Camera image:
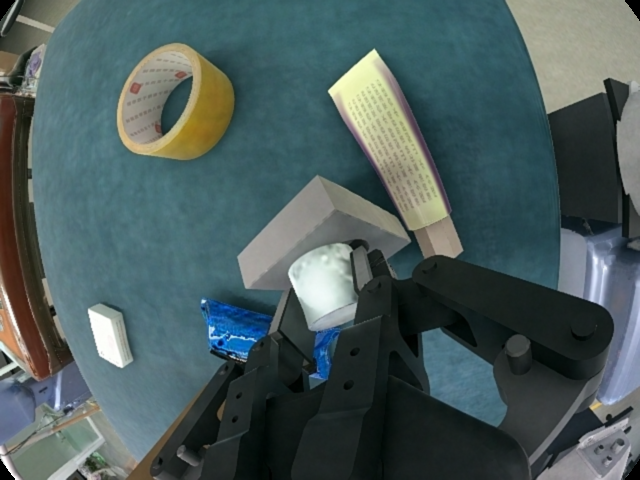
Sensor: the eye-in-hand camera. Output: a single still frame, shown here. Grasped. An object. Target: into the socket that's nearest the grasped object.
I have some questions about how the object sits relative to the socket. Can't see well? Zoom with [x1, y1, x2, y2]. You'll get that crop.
[230, 190, 400, 360]
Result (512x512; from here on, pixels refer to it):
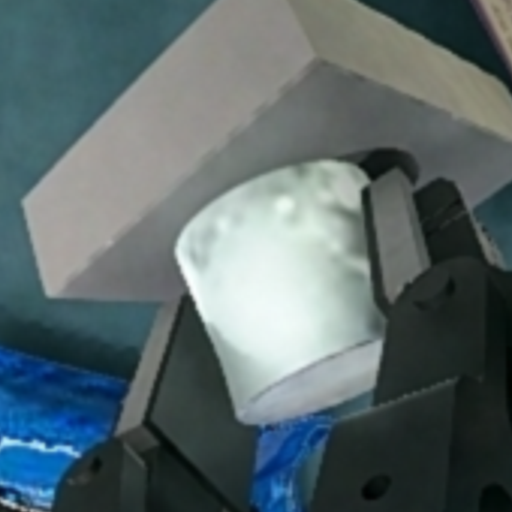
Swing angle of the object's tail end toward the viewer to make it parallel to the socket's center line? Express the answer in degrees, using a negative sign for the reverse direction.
-1
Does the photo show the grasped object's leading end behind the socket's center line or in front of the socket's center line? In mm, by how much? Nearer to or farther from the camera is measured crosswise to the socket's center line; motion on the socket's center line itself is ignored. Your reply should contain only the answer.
In front, 5.8 mm
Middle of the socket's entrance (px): (326, 209)
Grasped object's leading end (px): (273, 219)
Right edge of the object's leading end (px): (367, 177)
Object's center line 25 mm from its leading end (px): (330, 353)
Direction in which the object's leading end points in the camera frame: [-0.36, -0.80, 0.48]
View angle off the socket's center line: 67°
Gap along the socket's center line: 0.3 mm
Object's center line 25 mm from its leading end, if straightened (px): (330, 354)
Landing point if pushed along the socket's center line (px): (272, 218)
